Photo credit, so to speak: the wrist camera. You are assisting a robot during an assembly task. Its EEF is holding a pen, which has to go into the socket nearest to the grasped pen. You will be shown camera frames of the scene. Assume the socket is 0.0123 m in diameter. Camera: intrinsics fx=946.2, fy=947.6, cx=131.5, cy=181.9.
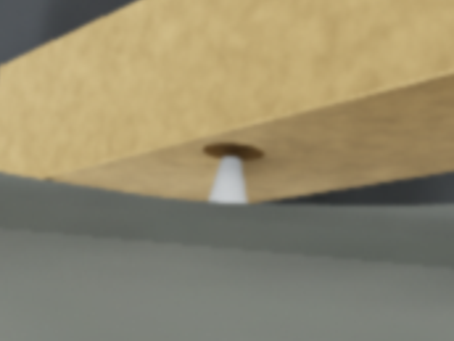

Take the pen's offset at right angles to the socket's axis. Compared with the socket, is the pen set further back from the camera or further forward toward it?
Further back
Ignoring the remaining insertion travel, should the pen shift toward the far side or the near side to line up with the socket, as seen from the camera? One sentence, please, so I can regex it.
It should shift toward the near side.
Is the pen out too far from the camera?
Yes
